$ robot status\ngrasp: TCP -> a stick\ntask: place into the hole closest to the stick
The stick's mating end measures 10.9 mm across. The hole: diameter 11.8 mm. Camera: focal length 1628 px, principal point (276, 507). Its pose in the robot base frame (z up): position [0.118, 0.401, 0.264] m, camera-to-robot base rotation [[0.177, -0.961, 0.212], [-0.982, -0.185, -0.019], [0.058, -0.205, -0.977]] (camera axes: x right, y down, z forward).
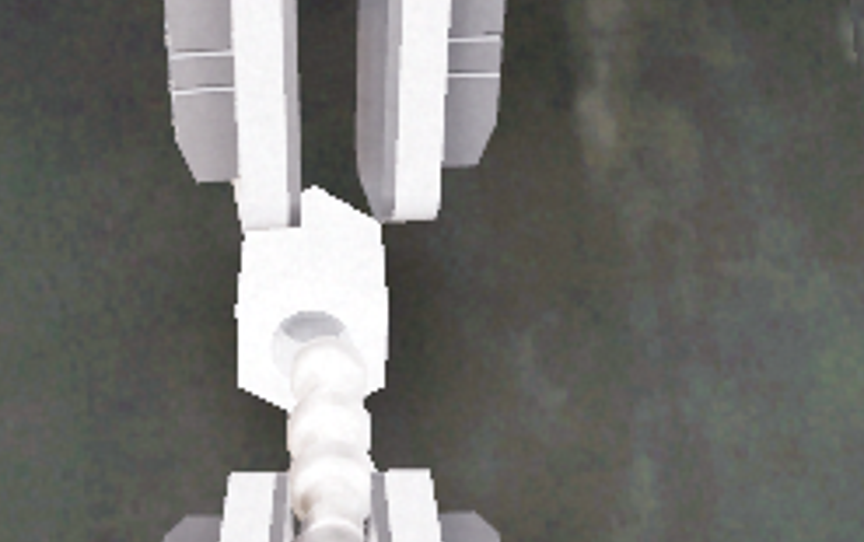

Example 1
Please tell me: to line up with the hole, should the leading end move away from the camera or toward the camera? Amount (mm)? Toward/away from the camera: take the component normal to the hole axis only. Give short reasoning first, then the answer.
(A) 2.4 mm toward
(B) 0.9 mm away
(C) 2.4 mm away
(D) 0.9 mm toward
Leading end at (328, 370), hole at (311, 348)
Gap along the axis ≈ 2.2 mm
Pushed straight in, it lands at (328, 363)
Its miss has a component of 15.3 px away from the camera
Scale that way ≈ 6.39 px/mm
Offset = 15.3 / 6.39 = 2.4 mm
So: A
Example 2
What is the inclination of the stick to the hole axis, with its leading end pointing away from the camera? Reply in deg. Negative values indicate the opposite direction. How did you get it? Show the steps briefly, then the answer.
Leading end at (328, 370)
30 mm back along its center line: (329, 478)
If it were straight, that would be at (329, 476)
The difference has a component of 1.8 px away from the camera
At about 6.92 px/mm, that's 1.8 / 6.92 = 0.3 mm
Its back end leans asin(0.3 / 30) = 1° that way, so its leading end points toward the camera
So: -1
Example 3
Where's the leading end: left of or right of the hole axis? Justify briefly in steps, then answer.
Leading end at (328, 370), hole at (311, 348)
Gap along the axis ≈ 2.2 mm
Pushed straight in, it lands at (328, 363)
Its miss has a component of 16.8 px right
Scale that way ≈ 7.06 px/mm
Offset = 16.8 / 7.06 = 2.4 mm
So: right
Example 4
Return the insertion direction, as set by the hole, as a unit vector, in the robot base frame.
[0.68, 0.06, -0.73]
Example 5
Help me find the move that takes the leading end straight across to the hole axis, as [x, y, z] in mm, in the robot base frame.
[1.3, 2.8, 1.4]
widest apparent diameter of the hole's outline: 84 px
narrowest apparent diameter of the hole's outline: 75 px
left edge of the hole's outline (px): (269, 348)
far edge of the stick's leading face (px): (328, 404)
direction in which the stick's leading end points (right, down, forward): [0.02, -0.52, 0.85]
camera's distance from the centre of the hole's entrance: 23.1 cm
